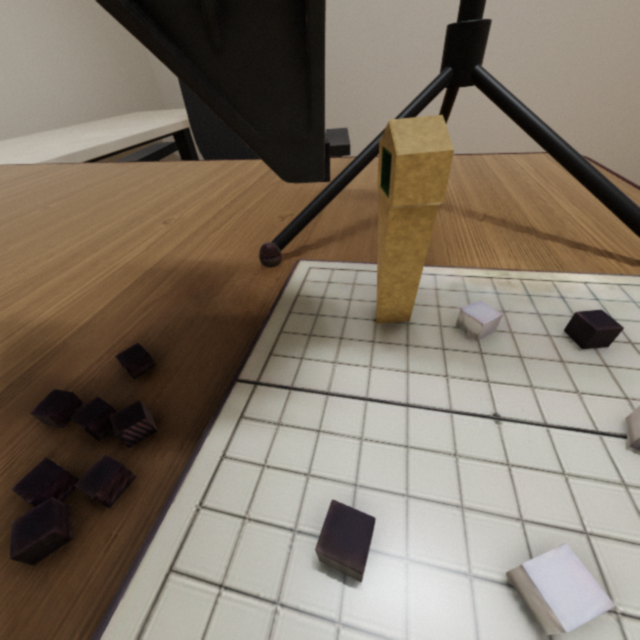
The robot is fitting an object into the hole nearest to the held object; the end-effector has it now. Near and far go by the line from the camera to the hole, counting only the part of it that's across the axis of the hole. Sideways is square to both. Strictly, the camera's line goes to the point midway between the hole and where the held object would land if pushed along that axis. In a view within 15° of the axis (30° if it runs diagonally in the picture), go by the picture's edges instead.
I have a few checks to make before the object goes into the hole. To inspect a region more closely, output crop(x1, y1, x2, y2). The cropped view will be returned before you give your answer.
crop(290, 80, 430, 220)
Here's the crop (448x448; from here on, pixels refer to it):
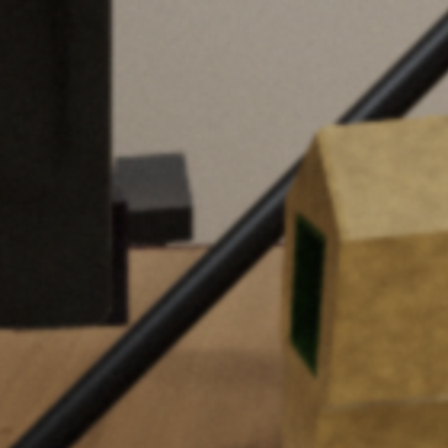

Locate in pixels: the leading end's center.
(125, 253)

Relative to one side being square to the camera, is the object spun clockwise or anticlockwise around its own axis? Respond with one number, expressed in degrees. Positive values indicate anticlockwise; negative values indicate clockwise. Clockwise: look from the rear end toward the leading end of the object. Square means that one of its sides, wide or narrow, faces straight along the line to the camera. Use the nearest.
-11

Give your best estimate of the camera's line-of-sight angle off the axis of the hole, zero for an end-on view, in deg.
77

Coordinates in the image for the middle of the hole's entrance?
(306, 294)

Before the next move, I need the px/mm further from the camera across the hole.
2.3

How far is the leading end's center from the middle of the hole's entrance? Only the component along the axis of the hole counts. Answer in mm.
17.5 mm

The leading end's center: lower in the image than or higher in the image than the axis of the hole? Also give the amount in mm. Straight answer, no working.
5.0 mm higher

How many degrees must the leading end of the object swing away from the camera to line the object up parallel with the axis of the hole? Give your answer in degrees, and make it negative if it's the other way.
0

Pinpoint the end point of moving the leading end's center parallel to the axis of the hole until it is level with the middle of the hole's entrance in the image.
(306, 236)

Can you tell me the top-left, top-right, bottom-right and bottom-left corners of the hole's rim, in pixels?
(297, 219), (324, 243), (315, 370), (290, 336)
